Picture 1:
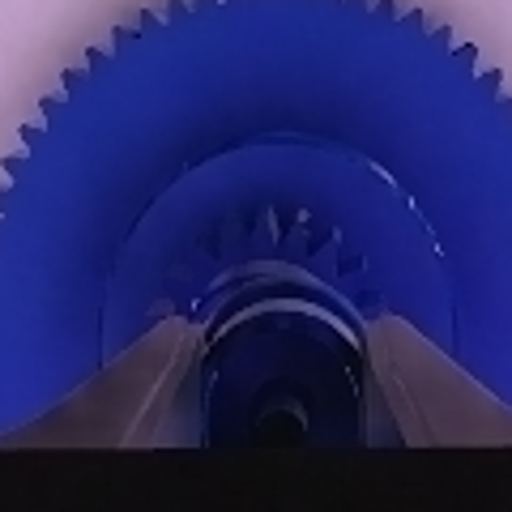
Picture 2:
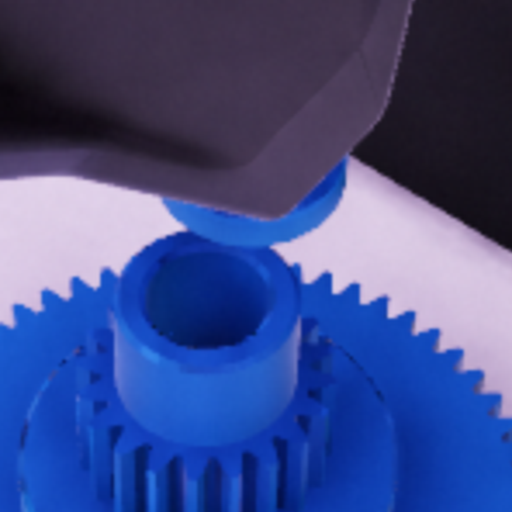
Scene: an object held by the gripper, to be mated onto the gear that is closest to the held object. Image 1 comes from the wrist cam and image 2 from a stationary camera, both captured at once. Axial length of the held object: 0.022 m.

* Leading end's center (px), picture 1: [285, 384]
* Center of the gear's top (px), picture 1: [260, 381]
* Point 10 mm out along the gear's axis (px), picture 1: [254, 403]
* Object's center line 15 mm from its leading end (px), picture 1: [282, 423]
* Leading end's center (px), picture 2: [250, 176]
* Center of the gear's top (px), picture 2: [207, 295]
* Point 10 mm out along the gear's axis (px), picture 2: [208, 214]
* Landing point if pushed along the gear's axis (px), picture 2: [246, 307]
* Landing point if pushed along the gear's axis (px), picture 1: [291, 350]
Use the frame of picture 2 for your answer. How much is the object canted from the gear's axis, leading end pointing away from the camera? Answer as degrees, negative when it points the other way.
1
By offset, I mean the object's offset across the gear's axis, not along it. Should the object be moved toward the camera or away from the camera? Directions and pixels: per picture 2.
away from the camera
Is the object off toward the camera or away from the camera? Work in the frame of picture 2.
toward the camera
